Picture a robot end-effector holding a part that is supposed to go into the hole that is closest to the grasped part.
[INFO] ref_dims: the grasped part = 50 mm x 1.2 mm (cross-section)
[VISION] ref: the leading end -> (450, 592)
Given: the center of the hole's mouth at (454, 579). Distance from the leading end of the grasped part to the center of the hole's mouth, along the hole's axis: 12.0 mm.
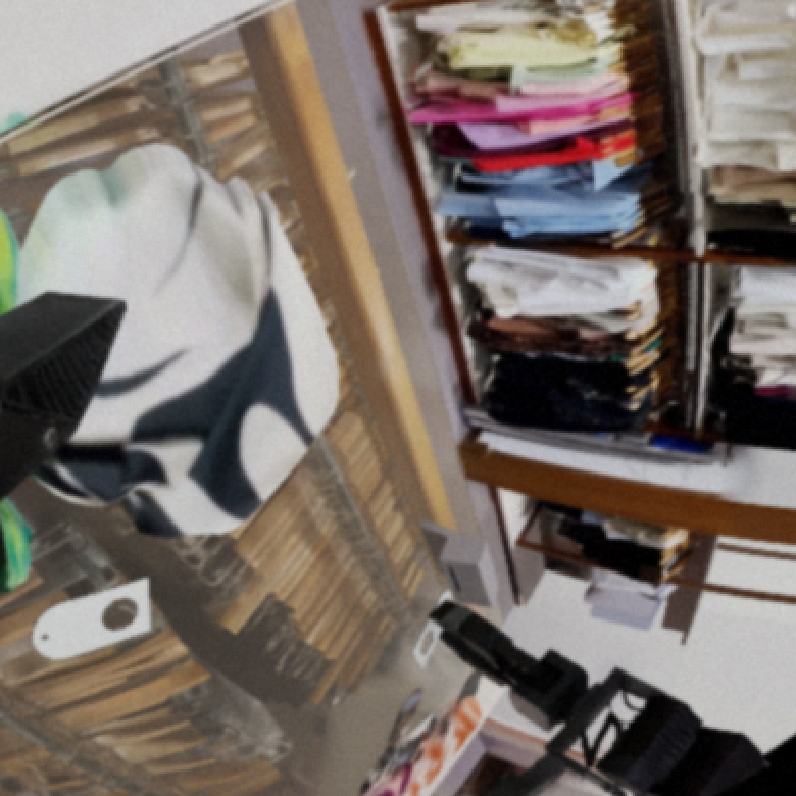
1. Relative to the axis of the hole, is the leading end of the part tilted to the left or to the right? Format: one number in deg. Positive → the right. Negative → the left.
3
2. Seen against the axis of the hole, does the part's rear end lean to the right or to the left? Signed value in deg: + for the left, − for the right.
3
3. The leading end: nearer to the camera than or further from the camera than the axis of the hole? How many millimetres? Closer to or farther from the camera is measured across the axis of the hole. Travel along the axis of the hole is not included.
Unclear from this view: probably between 3 mm further and 27 mm further. A closer look or another angle would help.
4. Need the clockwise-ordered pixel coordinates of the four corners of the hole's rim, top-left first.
(449, 568), (451, 569), (459, 589), (457, 589)
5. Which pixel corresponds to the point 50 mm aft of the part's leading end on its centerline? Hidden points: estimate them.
(432, 631)
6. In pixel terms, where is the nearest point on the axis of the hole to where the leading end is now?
(451, 588)
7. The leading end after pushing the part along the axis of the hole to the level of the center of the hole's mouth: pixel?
(453, 583)
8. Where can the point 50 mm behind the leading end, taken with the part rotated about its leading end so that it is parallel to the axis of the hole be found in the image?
(434, 632)
